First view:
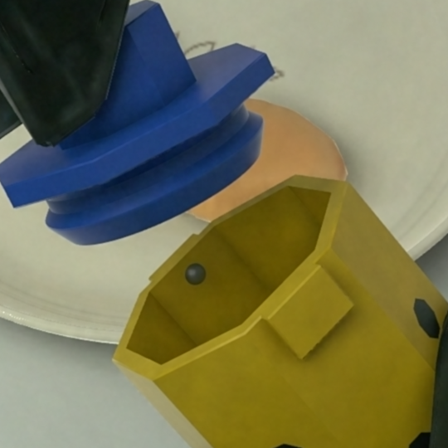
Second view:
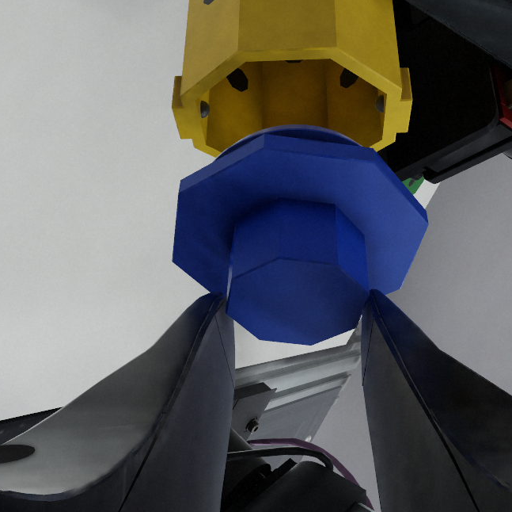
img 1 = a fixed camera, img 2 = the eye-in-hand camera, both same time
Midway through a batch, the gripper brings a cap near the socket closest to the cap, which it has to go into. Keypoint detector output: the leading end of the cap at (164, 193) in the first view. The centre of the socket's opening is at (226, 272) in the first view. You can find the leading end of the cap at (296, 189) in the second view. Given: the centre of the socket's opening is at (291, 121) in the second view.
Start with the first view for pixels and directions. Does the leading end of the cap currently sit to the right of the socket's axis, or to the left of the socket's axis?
Right
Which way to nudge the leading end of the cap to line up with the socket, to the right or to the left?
Left
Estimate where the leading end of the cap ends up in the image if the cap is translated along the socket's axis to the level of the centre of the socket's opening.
(230, 270)
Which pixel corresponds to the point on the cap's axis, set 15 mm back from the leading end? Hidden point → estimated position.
(124, 111)
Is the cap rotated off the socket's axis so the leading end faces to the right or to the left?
Left
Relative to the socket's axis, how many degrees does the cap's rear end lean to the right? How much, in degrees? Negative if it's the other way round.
14
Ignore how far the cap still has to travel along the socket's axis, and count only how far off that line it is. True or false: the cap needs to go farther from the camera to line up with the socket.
True
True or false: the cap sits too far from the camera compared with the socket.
False
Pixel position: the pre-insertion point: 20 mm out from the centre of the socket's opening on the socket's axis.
(150, 185)
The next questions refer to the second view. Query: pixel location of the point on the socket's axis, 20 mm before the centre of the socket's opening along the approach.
(292, 200)
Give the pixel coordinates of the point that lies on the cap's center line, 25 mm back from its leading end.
(296, 286)
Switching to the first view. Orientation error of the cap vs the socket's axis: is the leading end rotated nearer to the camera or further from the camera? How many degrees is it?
Nearer, 3 degrees
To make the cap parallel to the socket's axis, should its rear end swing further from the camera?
No
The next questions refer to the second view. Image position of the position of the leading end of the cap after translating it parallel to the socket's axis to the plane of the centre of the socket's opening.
(295, 119)
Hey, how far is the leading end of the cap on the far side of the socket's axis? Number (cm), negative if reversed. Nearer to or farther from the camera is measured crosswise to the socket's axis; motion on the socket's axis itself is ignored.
-0.07
